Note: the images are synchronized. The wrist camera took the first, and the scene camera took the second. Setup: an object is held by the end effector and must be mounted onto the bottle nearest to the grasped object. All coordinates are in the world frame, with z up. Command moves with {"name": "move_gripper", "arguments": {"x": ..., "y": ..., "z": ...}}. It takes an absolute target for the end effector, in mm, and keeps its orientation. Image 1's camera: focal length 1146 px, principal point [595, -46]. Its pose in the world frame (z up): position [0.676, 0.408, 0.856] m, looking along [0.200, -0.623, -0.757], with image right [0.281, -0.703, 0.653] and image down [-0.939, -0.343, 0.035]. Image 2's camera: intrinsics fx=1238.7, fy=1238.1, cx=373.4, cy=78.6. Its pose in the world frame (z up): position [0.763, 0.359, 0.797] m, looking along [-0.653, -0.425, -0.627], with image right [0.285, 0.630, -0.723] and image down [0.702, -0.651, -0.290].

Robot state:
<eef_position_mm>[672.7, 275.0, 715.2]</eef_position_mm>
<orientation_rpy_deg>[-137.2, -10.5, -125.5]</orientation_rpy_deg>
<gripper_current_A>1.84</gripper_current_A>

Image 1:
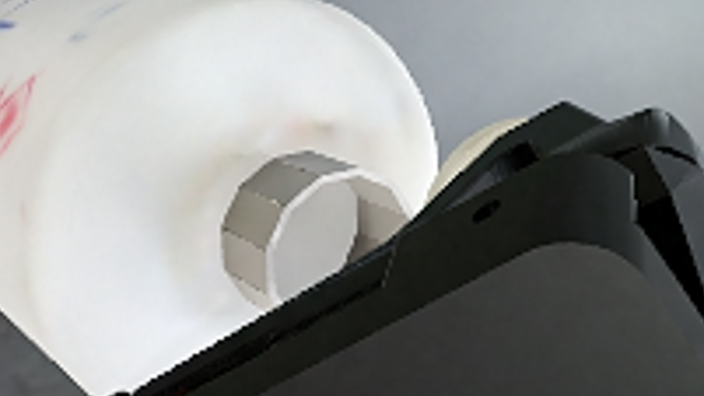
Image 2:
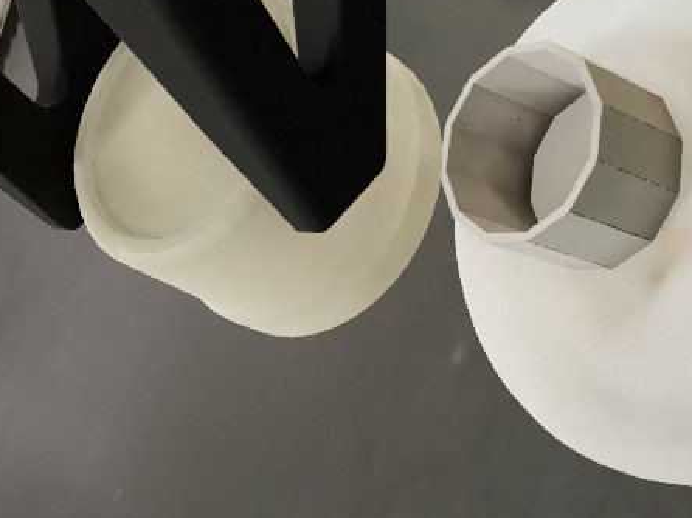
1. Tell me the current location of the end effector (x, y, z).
[672.7, 275.0, 715.2]

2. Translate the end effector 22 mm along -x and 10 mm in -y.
{"name": "move_gripper", "arguments": {"x": 650.7, "y": 265.0, "z": 715.2}}

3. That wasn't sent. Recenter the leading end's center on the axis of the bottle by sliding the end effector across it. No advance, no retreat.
{"name": "move_gripper", "arguments": {"x": 658.8, "y": 284.1, "z": 715.2}}
